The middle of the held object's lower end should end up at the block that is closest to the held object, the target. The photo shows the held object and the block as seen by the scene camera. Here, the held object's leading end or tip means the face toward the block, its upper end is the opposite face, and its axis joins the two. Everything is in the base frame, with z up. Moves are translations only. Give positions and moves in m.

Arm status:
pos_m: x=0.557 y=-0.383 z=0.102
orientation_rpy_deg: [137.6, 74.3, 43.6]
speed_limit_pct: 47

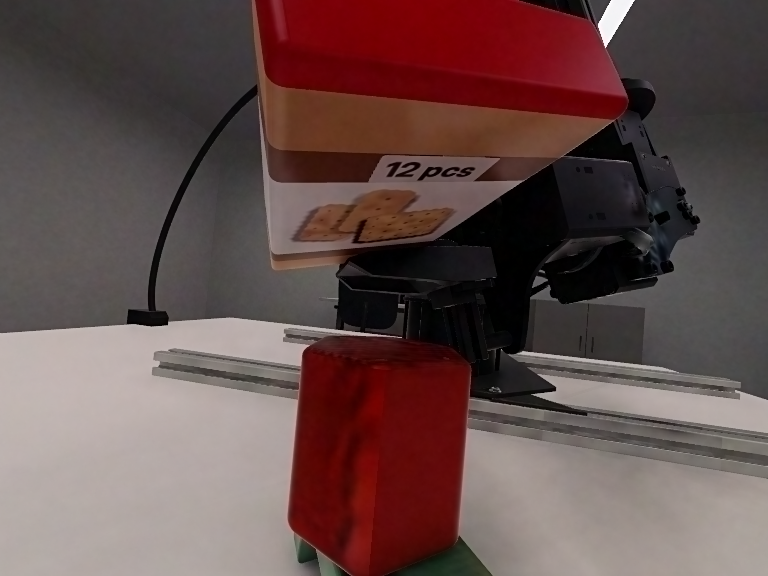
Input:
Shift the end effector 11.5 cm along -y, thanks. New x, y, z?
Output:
x=0.557 y=-0.498 z=0.102
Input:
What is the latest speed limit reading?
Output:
47%
